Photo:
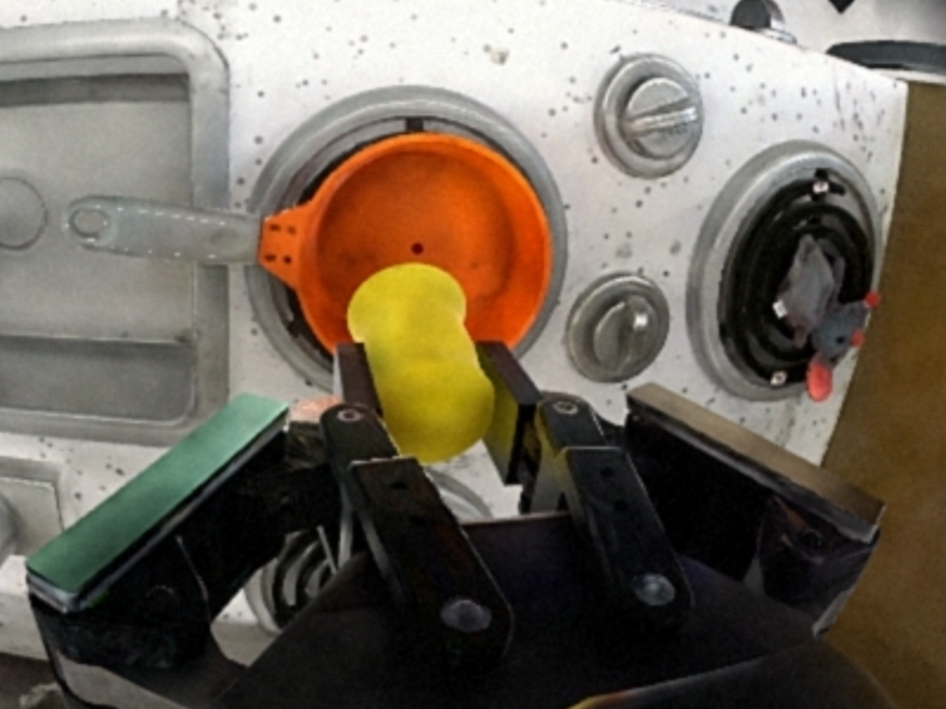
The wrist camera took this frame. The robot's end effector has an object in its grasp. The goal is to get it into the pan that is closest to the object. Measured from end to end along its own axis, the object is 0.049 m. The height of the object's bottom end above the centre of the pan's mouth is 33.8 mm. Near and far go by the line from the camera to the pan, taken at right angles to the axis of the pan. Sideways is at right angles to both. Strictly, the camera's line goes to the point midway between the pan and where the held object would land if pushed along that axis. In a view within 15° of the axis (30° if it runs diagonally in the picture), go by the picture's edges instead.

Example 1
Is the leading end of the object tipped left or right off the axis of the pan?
Right
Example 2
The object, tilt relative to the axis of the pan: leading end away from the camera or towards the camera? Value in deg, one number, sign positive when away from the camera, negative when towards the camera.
-14.8
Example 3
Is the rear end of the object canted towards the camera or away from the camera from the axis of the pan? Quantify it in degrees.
14.8° away
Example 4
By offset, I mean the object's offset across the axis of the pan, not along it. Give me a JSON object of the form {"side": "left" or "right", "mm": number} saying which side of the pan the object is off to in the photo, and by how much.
{"side": "left", "mm": 12.5}
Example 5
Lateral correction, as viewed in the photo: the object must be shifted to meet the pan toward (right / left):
Right
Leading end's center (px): (407, 313)
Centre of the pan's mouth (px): (427, 266)
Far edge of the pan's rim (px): (478, 364)
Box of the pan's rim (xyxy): [302, 142, 543, 379]
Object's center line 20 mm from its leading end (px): (417, 359)
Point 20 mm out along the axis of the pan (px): (438, 284)
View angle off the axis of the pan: 19.2°
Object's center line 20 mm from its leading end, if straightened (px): (418, 340)
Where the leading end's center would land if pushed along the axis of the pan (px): (391, 278)
